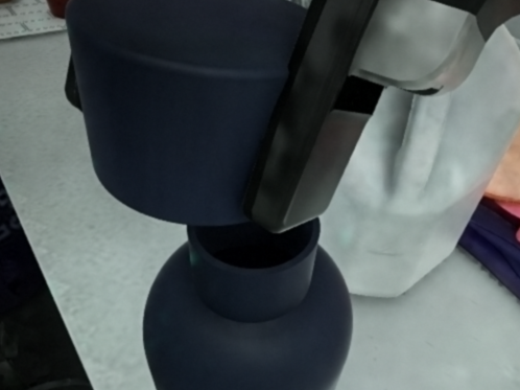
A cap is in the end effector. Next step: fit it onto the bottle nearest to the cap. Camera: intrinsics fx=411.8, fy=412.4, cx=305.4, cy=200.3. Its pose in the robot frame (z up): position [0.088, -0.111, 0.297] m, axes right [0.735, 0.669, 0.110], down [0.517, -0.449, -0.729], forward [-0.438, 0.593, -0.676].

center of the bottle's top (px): [255, 221]
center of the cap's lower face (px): [208, 156]
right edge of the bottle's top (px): [320, 220]
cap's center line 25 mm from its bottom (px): [211, 33]
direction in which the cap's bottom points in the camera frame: [-0.18, 0.75, 0.64]
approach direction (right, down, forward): [-0.11, 0.73, 0.68]
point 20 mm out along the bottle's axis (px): [257, 164]
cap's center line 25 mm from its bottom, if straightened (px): [200, 34]
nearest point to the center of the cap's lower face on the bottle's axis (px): [258, 130]
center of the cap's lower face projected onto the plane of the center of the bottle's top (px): [214, 250]

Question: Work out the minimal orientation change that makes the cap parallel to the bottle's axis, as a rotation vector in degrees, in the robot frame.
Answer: [4, -1, 0]

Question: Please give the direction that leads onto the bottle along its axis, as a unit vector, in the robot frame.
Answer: [0.00, 0.00, -1.00]

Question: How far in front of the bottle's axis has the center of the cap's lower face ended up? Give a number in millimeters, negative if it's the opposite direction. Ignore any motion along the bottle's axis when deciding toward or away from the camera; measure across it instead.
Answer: 10

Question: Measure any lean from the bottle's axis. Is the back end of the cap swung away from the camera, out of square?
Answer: Yes

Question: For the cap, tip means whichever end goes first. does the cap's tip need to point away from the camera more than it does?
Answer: yes

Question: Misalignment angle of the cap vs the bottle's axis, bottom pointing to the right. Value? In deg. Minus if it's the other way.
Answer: -4

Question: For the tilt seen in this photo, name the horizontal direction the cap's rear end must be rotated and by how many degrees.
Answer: Left, 4°
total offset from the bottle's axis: 15 mm
